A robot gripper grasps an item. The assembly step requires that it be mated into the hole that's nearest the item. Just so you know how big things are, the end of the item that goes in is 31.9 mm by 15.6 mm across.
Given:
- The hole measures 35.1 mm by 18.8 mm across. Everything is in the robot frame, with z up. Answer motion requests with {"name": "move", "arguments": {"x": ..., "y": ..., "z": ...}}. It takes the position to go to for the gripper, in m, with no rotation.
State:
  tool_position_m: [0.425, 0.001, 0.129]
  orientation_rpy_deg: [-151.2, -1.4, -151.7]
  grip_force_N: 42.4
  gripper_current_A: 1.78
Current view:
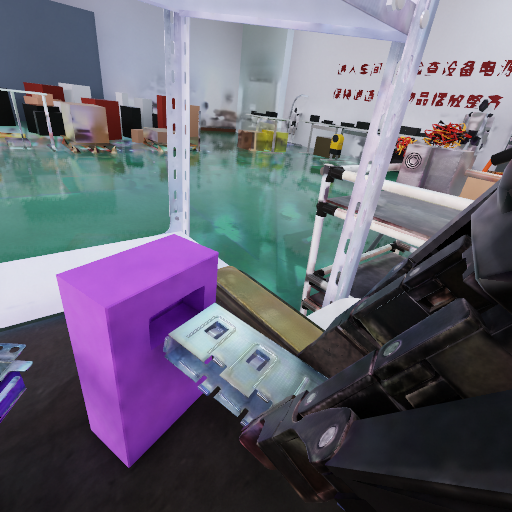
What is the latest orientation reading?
[-151.2, -1.4, -151.7]

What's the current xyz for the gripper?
[0.425, 0.001, 0.129]
